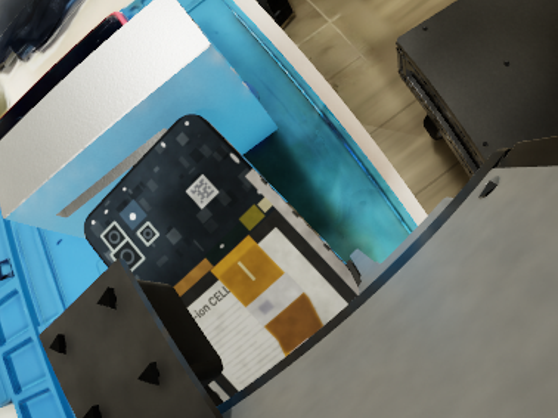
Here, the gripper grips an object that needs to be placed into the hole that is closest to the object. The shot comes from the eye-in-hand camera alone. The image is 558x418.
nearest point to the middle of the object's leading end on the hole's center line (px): [123, 205]
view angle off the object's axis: 68.8°
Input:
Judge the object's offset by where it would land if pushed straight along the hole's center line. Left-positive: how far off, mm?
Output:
-10.8 mm
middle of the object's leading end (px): [133, 169]
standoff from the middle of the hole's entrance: 17.6 mm
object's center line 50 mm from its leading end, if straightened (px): [182, 272]
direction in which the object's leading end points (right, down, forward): [-0.65, -0.69, 0.31]
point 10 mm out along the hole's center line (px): [118, 192]
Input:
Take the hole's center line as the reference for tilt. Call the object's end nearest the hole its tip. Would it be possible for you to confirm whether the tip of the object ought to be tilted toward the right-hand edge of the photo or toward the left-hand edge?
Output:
It ought to be tilted toward the right-hand edge.
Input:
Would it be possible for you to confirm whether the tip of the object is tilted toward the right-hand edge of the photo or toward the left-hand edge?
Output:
It is tilted toward the left-hand edge.
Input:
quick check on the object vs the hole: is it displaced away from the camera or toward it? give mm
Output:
toward the camera, 25.1 mm
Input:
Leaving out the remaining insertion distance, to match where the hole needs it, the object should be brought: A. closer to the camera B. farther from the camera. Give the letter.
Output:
B
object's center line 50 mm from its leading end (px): [211, 258]
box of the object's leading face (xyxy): [81, 112, 189, 221]
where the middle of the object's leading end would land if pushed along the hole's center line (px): [120, 139]
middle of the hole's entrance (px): [111, 176]
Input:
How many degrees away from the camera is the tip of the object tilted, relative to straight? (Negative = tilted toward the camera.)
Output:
-9.7°
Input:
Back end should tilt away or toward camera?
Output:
toward
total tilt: 17.9°
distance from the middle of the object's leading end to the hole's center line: 27.3 mm
